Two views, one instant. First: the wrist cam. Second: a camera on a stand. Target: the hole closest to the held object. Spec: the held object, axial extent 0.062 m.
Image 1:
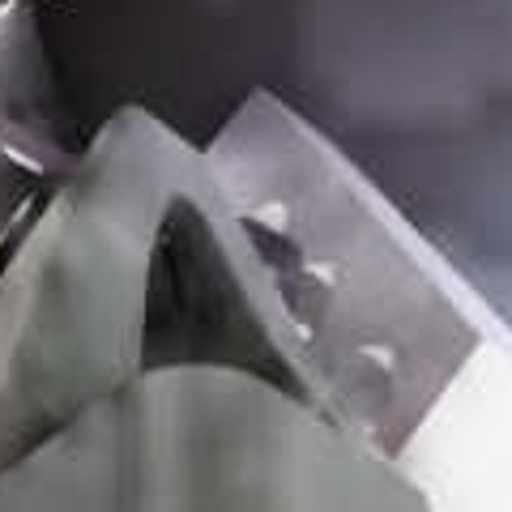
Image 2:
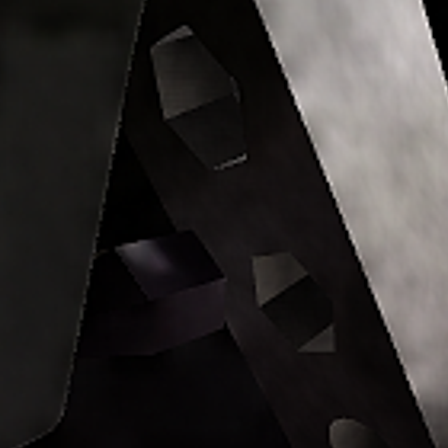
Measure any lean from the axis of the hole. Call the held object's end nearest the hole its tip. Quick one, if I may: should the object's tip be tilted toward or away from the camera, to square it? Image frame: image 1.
Toward

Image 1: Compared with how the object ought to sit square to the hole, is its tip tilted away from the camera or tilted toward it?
Away from the camera

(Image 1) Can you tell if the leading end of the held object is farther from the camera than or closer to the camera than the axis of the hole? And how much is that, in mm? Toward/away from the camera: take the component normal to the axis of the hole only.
closer, 8.0 mm

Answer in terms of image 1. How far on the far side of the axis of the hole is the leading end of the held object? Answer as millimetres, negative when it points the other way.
-8.0

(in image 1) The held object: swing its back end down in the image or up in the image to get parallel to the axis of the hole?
up
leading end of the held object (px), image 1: (275, 283)
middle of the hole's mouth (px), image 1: (301, 304)
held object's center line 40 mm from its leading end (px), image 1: (51, 151)
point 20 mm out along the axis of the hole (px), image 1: (198, 224)
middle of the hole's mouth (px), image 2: (293, 304)
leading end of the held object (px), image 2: (192, 282)
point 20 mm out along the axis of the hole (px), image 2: (159, 398)
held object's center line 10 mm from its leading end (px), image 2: (106, 307)
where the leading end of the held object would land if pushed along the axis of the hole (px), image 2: (255, 244)
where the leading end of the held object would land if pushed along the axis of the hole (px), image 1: (326, 322)
